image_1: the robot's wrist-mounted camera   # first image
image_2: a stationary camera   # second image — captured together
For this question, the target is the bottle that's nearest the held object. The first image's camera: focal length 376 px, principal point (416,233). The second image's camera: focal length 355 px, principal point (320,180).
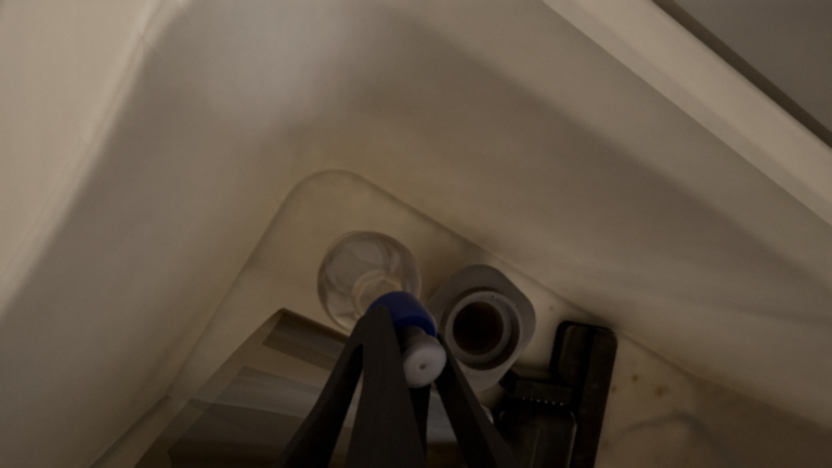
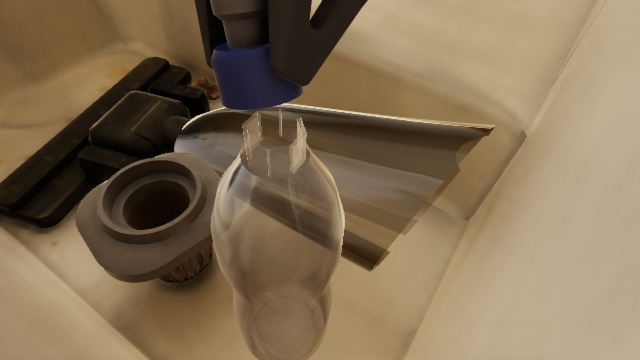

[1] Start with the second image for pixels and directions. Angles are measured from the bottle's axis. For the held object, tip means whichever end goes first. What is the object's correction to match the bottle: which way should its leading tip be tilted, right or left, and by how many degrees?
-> Left, 6.8 degrees
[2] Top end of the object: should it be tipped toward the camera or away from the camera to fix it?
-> toward
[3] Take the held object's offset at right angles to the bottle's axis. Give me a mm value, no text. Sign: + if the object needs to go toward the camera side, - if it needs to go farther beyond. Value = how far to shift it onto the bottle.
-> 7.4
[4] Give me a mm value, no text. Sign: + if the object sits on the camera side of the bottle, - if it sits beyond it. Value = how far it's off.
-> -7.4
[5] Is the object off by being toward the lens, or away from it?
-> Away from the lens, 7.4 mm.
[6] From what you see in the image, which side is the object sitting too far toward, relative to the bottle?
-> The left
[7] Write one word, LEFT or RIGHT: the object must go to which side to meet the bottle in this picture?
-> RIGHT
